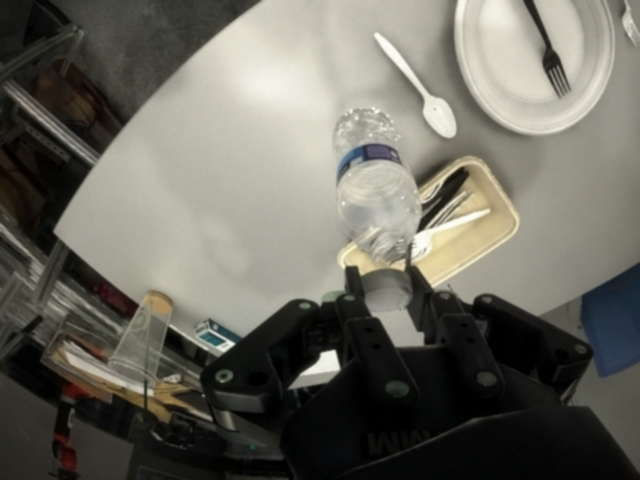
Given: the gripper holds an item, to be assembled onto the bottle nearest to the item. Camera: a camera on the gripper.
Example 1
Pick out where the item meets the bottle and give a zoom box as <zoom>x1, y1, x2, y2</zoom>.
<zoom>300, 200, 430, 330</zoom>
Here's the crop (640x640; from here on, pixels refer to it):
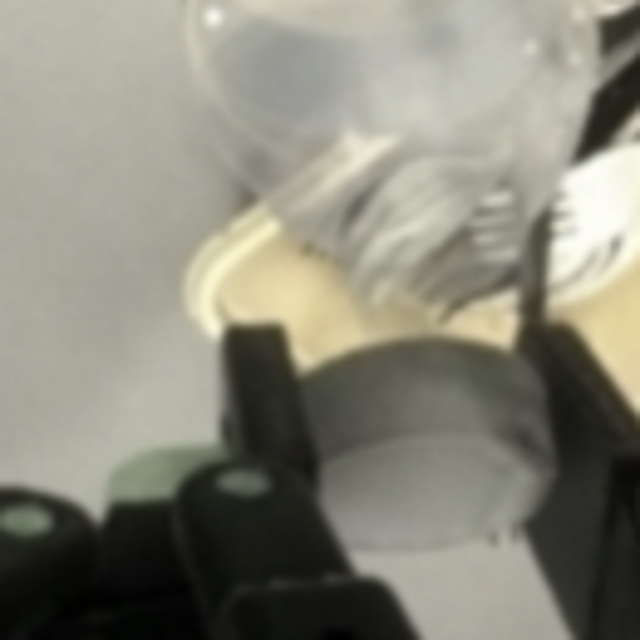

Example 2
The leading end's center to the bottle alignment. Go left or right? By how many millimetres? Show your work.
Leading end at (409, 402), bottle at (442, 286)
Gap along the axis ≈ 22.5 mm
Pushed straight on, it lands at (388, 258)
Its miss has a component of 48.8 px left
Scale that way ≈ 8.23 px/mm
Offset = 48.8 / 8.23 = 5.9 mm
Answer: Right, 5.9 mm

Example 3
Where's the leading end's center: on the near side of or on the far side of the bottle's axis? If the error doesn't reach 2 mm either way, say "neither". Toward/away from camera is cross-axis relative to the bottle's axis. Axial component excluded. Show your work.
Leading end at (409, 402), bottle at (442, 286)
Gap along the axis ≈ 22.5 mm
Pushed straight on, it lands at (388, 258)
Its miss has a component of 36.9 px to the near side
Scale that way ≈ 5.78 px/mm
Offset = 36.9 / 5.78 = 6.4 mm
Answer: Near side

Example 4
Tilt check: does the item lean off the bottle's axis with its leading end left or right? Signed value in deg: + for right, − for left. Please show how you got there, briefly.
Leading end at (409, 402)
10 mm back along its center line: (418, 485)
If it were straight, that would be at (420, 475)
The difference has a component of 2.8 px left
At about 9.47 px/mm, that's 2.8 / 9.47 = 0.3 mm
Its tail end leans asin(0.3 / 10) = 2° that way, so its leading end points right
Answer: +2

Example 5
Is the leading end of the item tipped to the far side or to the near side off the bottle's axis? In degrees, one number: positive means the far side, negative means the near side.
-11
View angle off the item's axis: 62°
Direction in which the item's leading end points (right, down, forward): [0.01, -0.80, 0.60]
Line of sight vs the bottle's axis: 46°
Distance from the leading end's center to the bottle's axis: 8.7 mm
